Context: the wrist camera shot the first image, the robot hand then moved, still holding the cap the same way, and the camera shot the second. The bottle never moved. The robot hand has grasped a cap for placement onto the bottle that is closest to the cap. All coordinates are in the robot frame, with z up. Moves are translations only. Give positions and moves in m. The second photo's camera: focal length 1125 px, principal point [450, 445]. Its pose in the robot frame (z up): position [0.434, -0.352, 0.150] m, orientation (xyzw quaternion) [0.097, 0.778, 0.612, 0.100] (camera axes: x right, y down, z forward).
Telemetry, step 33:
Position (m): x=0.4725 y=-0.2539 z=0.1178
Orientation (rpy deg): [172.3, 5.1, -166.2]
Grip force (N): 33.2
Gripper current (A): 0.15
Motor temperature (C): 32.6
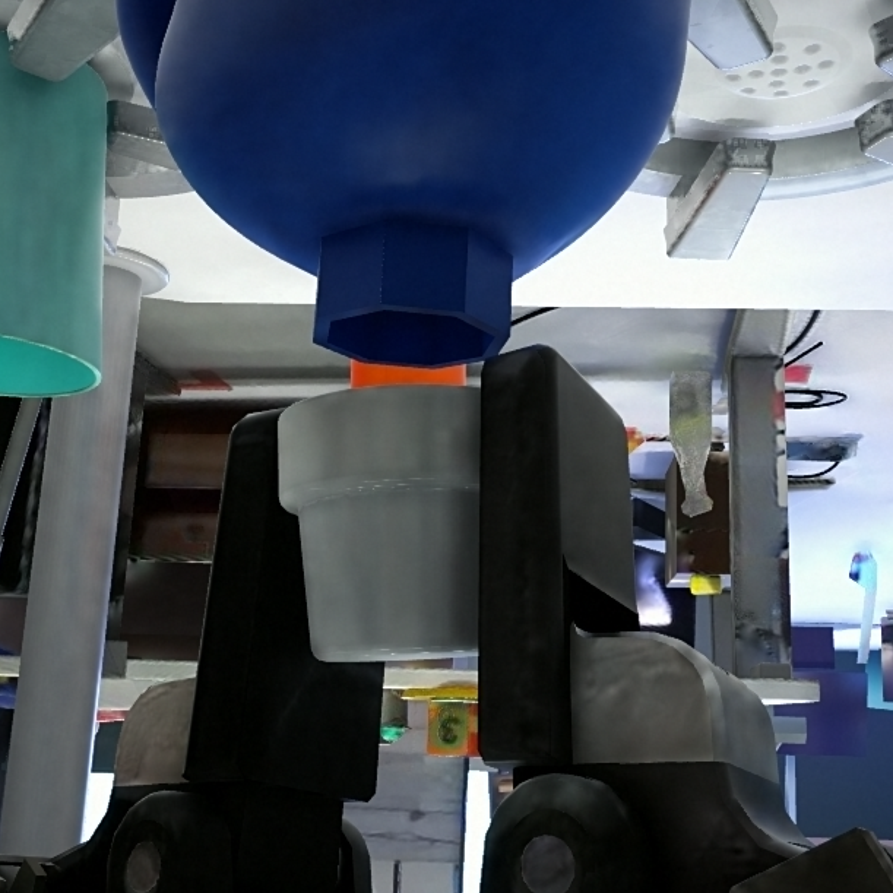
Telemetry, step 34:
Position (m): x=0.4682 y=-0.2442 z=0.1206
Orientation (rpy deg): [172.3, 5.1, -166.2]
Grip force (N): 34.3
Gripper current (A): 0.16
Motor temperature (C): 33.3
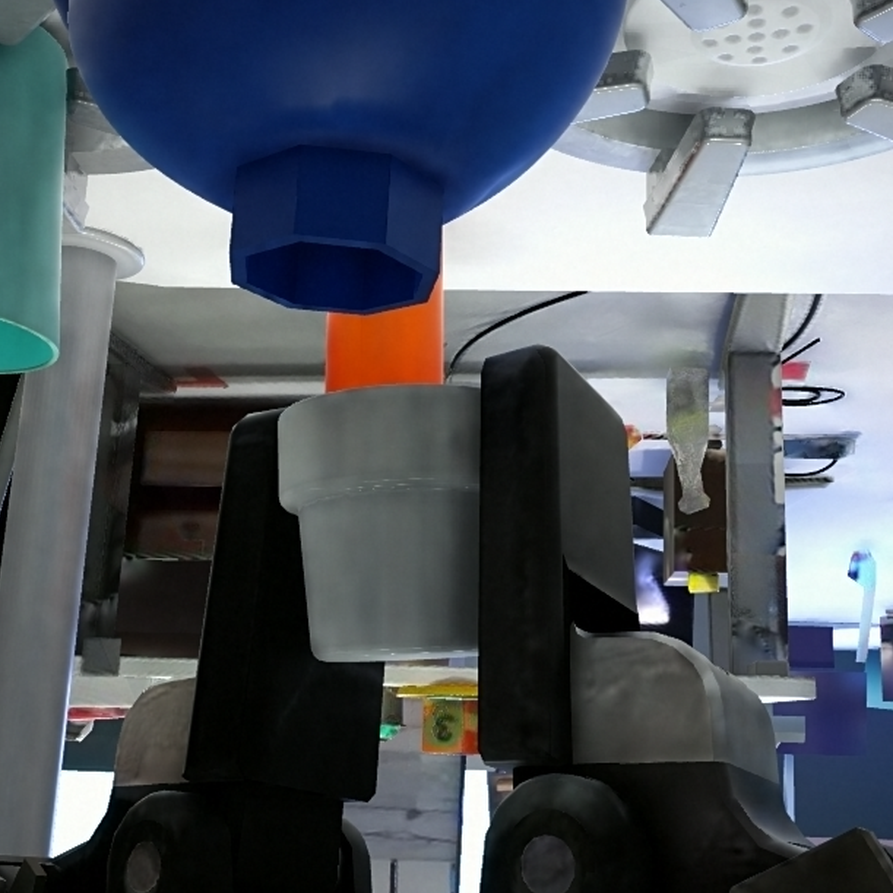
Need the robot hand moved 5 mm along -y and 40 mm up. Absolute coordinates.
x=0.4682 y=-0.2492 z=0.1606
